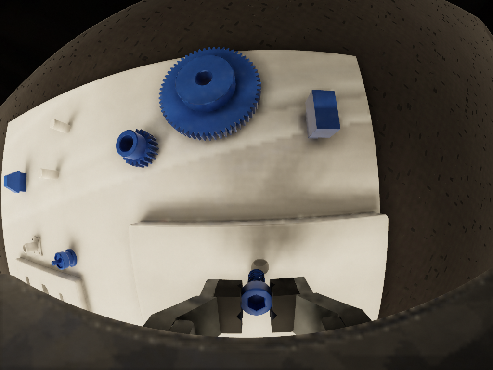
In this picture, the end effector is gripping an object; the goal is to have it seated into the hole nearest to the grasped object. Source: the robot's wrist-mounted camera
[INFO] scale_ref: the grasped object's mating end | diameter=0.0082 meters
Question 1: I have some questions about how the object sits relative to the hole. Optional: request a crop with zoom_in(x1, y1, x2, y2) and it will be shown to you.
zoom_in(200, 230, 300, 330)
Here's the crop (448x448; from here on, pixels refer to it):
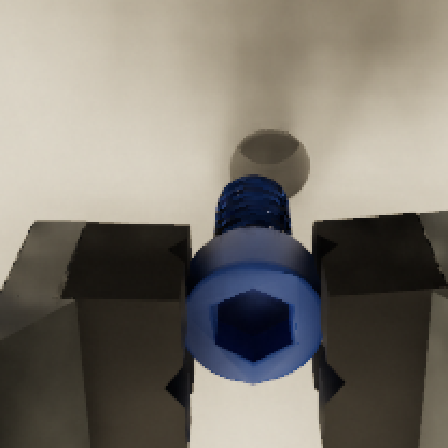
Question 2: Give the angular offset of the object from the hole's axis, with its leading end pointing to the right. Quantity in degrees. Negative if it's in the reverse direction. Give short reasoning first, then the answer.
Leading end at (252, 206)
20 mm back along its center line: (253, 283)
If it were straight, that would be at (253, 281)
The difference has a component of 0.4 px to the left
At about 10.66 px/mm, that's 0.4 / 10.66 = 0.0 mm
Its rear end leans asin(0.0 / 20) = 0° that way
Answer: 0
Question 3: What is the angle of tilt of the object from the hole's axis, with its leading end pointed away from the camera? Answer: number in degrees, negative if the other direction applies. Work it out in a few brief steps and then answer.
If it were straight, the object would be seen about 22° from end-on
It's seen about 22° from end-on
Its rear end leans 22 - 22 = 0°
Answer: 0
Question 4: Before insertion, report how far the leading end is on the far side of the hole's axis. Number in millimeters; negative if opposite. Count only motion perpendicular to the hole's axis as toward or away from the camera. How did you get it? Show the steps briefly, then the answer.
Leading end at (252, 206), hole at (270, 166)
Gap along the axis ≈ 1.8 mm
Pushed straight in, it lands at (252, 200)
Its miss has a component of 32.7 px further from the camera
Scale that way ≈ 7.93 px/mm
Offset = 32.7 / 7.93 = 4.1 mm
Answer: 4.1
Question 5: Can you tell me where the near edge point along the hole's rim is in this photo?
(269, 130)
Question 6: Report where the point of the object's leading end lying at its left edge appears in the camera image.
(216, 207)
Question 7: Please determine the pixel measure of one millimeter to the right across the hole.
8.7
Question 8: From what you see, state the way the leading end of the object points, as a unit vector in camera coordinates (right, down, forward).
[0.04, 0.04, 1.00]
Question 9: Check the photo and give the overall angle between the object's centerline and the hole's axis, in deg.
1°
